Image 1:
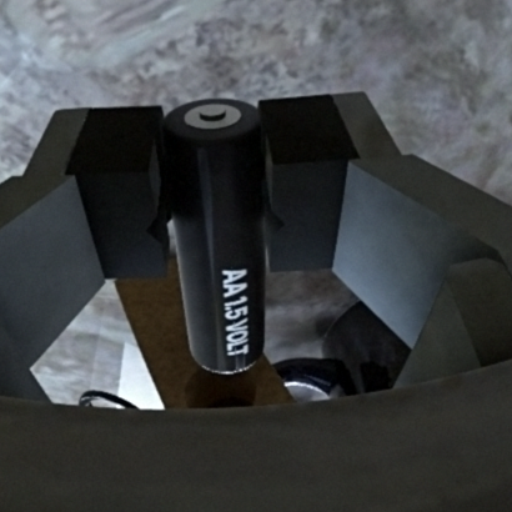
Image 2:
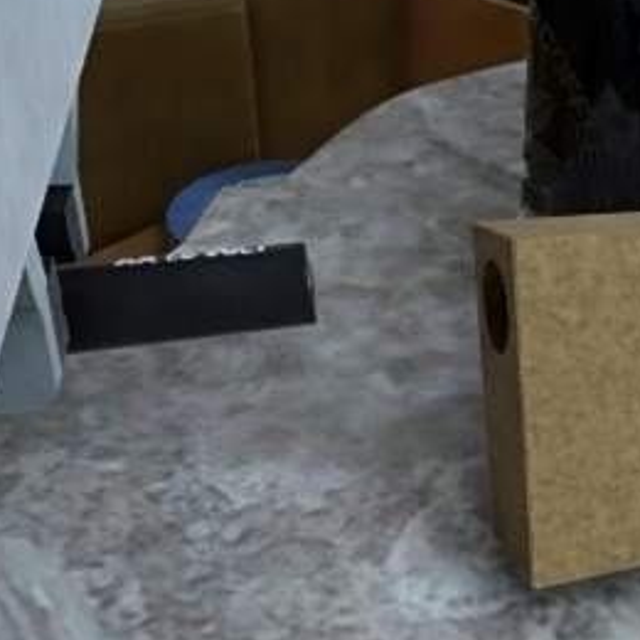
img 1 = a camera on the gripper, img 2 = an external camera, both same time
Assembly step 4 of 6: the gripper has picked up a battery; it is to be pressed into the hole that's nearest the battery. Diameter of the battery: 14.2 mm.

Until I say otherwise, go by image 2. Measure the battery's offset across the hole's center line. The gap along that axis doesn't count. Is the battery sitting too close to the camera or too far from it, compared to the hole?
Too far

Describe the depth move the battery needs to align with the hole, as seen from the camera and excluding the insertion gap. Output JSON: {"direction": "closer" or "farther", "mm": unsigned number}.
{"direction": "closer", "mm": 1.5}

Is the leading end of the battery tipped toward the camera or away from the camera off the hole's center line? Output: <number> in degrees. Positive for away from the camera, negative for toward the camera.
-7

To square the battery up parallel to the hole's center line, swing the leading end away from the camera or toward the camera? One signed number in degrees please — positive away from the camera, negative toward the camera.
+7
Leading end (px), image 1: [227, 346]
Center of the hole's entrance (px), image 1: [220, 391]
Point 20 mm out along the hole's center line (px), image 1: [208, 352]
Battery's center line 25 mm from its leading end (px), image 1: [221, 252]
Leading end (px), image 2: [314, 283]
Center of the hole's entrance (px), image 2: [495, 306]
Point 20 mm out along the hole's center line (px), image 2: [379, 317]
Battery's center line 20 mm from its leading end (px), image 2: [181, 297]
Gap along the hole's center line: 29.6 mm
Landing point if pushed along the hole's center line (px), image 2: [489, 269]
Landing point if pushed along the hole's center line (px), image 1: [241, 407]
